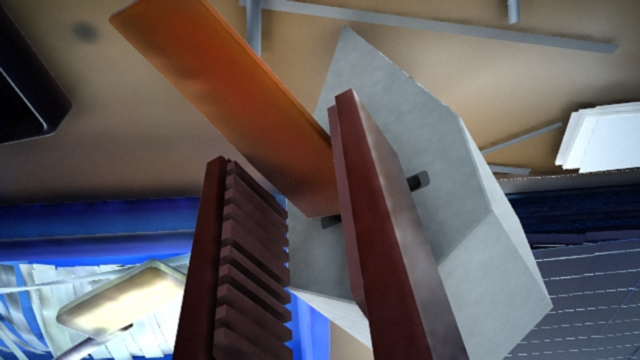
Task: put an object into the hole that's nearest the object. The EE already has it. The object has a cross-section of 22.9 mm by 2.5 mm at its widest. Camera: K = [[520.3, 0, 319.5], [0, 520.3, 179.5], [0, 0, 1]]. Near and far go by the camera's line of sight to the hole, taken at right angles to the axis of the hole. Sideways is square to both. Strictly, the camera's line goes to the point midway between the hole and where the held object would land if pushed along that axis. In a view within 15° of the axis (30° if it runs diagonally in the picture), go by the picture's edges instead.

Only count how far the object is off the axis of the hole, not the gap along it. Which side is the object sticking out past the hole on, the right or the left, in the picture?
left
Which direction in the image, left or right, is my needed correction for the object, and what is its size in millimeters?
Right, 5.7 mm
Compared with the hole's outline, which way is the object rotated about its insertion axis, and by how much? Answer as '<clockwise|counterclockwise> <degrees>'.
clockwise 17
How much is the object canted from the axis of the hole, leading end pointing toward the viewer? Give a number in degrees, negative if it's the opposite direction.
1
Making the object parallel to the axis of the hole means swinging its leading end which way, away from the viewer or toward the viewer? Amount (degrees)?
Away, 1°
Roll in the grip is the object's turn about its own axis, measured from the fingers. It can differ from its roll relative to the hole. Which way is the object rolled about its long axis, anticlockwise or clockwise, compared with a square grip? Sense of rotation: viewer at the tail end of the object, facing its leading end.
Clockwise
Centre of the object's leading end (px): (348, 210)
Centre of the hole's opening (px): (372, 200)
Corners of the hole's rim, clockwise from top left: (328, 213), (418, 173), (421, 186), (329, 226)
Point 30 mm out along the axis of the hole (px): (302, 121)
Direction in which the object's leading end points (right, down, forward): [0.54, 0.55, 0.64]
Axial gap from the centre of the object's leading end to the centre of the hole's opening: 1.3 mm
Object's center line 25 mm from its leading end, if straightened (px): (287, 148)
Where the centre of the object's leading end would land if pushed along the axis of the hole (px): (351, 212)
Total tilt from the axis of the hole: 1°
